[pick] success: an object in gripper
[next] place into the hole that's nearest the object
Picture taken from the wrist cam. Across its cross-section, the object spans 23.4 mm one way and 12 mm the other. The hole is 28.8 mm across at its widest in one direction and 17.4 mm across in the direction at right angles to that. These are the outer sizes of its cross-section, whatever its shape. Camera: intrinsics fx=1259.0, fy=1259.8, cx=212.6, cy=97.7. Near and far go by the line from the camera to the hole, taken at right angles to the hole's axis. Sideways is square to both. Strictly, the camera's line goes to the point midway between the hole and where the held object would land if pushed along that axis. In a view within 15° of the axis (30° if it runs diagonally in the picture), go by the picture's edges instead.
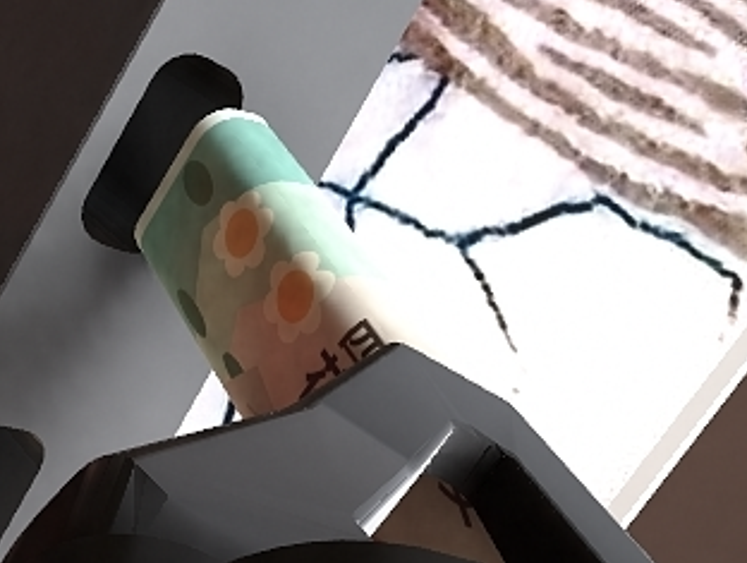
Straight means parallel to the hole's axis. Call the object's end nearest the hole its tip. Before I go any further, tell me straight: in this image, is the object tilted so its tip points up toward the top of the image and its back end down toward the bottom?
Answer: Yes
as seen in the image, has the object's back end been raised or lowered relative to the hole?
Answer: it's been lowered.
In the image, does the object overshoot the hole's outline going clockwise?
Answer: No.
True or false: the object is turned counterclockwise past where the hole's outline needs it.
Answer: True
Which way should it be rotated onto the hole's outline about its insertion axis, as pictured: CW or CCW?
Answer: CW
